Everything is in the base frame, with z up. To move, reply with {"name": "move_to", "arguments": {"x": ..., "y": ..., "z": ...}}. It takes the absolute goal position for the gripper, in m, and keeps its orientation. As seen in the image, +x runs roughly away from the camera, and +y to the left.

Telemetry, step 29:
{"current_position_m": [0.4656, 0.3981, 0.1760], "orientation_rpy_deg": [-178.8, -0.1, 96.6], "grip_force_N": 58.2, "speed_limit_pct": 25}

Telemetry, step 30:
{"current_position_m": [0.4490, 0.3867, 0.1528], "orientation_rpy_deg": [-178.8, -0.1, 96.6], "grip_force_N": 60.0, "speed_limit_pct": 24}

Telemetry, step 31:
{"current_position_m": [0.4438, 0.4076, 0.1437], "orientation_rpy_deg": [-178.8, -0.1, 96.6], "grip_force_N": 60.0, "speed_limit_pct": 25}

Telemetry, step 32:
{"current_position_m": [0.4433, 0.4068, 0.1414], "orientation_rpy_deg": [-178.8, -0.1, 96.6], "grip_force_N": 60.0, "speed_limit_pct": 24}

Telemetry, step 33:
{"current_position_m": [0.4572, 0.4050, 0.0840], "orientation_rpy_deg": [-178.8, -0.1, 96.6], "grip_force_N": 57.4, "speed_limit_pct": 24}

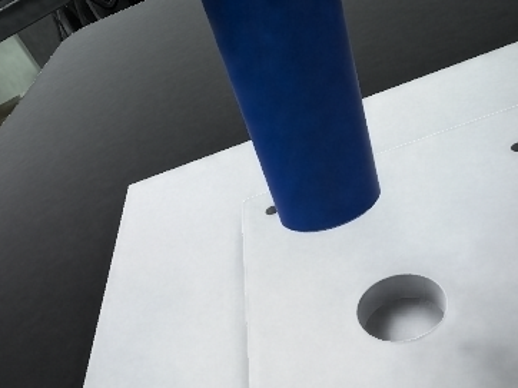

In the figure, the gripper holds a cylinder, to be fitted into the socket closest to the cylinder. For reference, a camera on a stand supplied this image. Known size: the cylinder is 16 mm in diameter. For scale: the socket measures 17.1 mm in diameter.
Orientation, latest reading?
[-178.8, -0.1, 96.6]

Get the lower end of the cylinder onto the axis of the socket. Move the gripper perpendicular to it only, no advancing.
{"name": "move_to", "arguments": {"x": 0.4582, "y": 0.3974, "z": 0.0840}}

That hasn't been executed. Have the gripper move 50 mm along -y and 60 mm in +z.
{"name": "move_to", "arguments": {"x": 0.4572, "y": 0.3550, "z": 0.1440}}

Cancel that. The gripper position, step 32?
[0.4433, 0.4068, 0.1414]
